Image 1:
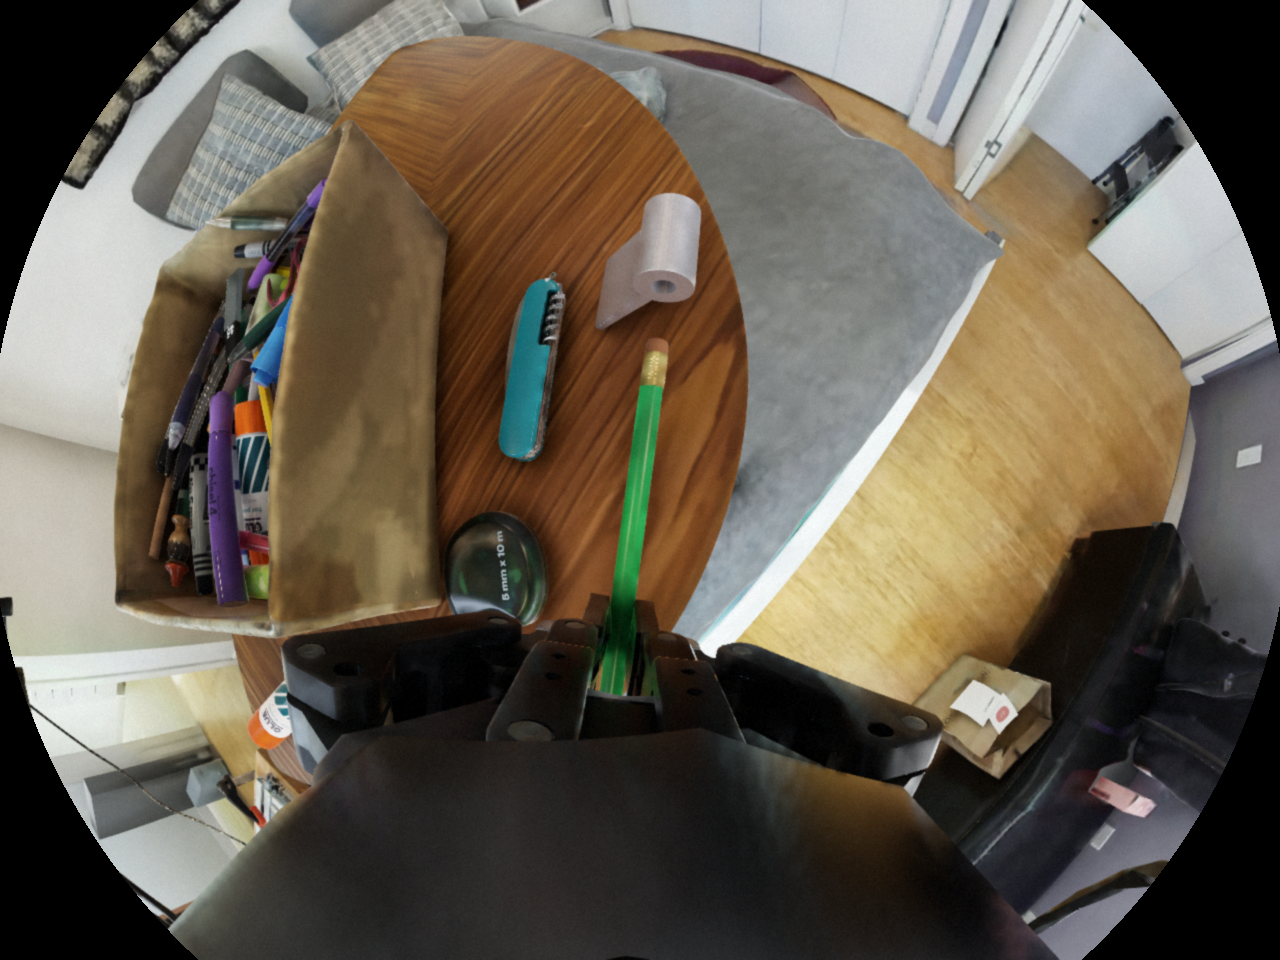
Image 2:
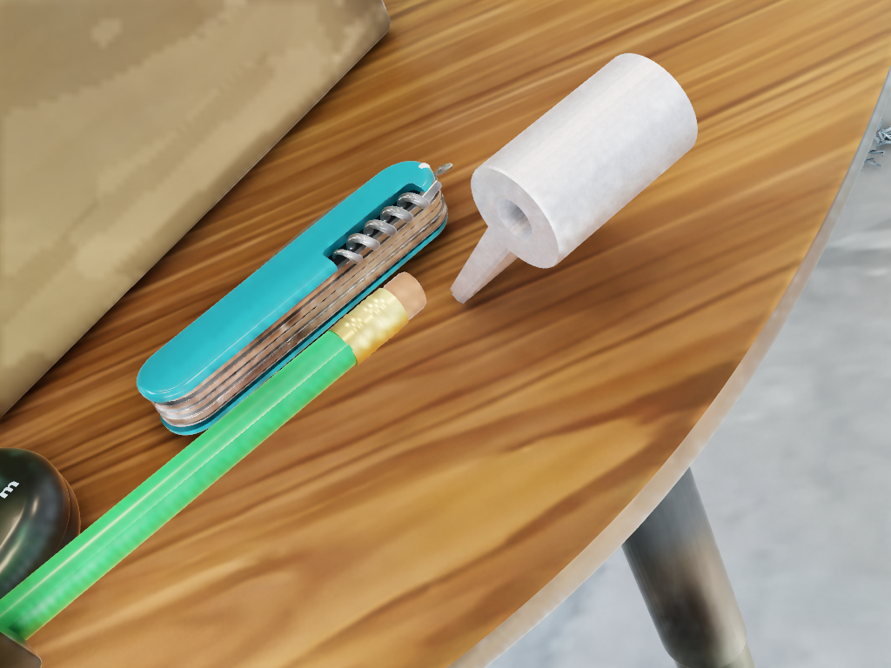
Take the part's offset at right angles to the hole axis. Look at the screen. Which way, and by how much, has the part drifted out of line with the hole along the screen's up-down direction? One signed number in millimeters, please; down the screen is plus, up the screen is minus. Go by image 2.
-2 mm

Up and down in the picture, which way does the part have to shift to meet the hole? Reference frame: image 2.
Down

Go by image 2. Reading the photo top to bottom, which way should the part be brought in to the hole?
Toward the bottom

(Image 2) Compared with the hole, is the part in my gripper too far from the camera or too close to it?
It's too close to the camera.
